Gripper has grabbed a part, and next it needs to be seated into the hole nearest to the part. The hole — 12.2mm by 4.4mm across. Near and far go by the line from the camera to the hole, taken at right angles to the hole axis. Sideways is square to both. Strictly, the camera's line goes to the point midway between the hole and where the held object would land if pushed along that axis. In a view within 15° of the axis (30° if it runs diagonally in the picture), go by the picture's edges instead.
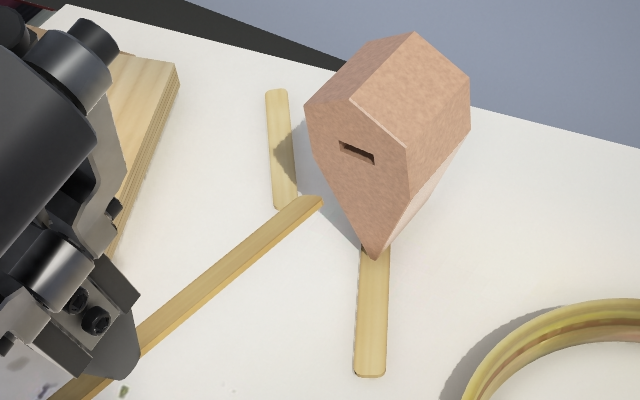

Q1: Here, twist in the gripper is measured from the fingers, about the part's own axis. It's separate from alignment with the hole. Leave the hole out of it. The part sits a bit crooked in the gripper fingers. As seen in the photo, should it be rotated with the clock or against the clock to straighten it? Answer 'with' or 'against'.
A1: with
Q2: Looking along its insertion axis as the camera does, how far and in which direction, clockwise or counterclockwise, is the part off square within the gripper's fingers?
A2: It's 24° counterclockwise off square in the fingers.
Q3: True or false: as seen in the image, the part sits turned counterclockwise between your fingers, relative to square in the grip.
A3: True
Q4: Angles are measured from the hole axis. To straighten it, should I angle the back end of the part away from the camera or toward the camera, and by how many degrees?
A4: Away from the camera, 8 degrees
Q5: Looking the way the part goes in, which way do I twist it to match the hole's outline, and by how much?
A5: Clockwise, 20°
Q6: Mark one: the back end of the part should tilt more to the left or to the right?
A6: right
